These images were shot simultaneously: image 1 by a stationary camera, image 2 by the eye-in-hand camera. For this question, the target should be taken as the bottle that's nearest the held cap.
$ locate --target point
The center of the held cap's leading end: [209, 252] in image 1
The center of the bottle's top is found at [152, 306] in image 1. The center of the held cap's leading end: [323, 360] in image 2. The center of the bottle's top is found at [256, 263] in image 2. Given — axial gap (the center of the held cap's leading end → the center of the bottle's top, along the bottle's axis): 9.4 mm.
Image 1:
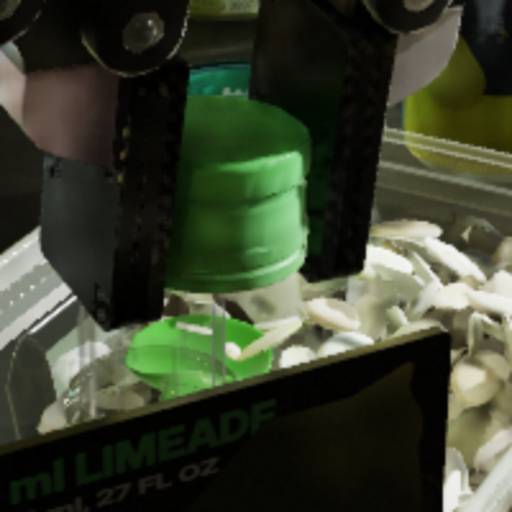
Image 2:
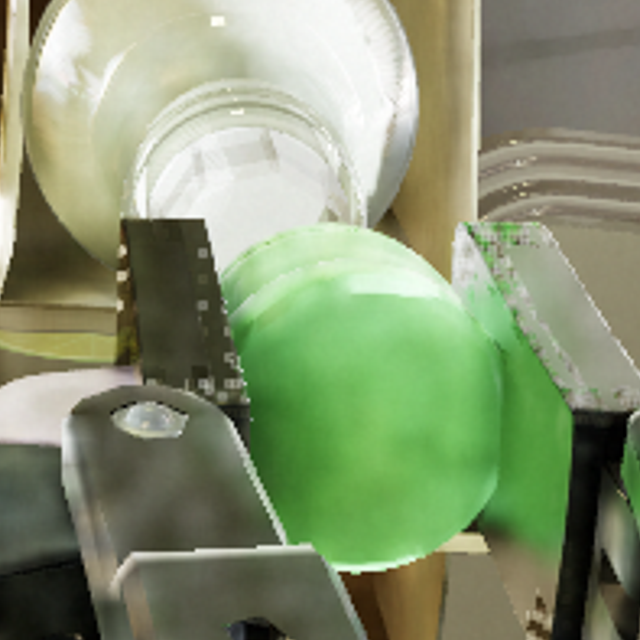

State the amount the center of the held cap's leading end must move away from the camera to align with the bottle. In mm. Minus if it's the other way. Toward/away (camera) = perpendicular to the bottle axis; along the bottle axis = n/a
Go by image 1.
2.7

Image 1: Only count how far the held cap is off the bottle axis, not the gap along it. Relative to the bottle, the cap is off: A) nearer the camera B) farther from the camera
A

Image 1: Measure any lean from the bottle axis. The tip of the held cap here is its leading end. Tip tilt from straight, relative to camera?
3.5° toward the camera.

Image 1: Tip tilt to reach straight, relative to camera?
3.5° away from the camera.

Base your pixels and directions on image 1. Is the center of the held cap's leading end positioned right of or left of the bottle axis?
right

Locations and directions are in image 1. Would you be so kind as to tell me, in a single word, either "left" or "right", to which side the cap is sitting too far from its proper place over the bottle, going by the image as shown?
right

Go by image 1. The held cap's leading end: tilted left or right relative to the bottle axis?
left
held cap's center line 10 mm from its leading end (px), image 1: [210, 181]
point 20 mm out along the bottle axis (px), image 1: [149, 171]
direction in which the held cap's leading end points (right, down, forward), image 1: [-0.06, 0.93, 0.36]
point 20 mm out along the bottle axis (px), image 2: [274, 334]
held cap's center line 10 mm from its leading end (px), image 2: [342, 397]
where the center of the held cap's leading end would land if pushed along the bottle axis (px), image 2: [312, 325]
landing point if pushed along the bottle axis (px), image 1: [209, 315]
